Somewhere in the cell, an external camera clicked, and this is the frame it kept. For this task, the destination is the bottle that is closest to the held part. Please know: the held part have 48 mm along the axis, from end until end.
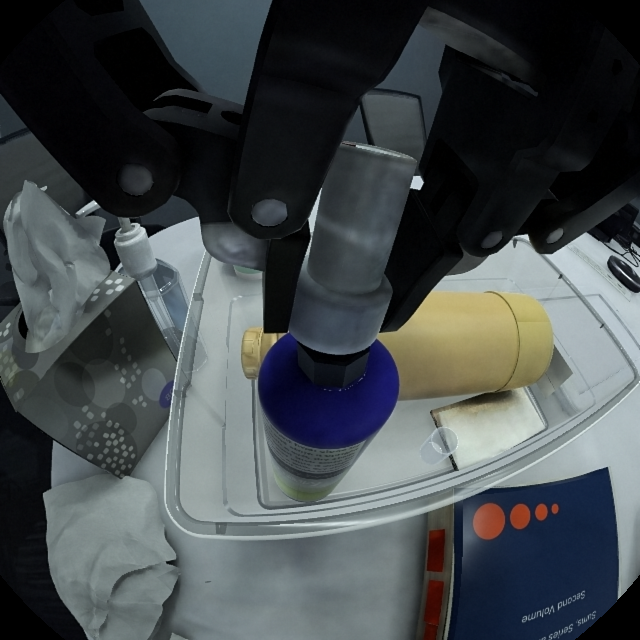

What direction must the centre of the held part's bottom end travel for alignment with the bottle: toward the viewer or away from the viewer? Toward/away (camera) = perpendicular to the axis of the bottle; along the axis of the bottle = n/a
toward
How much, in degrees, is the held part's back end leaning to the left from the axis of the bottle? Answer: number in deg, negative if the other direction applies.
-5.9
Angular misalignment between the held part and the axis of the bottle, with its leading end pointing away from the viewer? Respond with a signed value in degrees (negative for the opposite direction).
-6.0
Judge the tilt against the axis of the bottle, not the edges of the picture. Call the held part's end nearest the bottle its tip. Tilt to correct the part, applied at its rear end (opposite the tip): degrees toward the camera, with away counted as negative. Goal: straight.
6.0°
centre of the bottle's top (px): (334, 335)
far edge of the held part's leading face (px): (334, 292)
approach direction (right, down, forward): [-0.03, 0.69, 0.72]
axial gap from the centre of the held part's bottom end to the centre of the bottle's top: 4.7 mm
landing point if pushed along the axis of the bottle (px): (331, 330)
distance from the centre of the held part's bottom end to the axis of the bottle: 2.3 mm
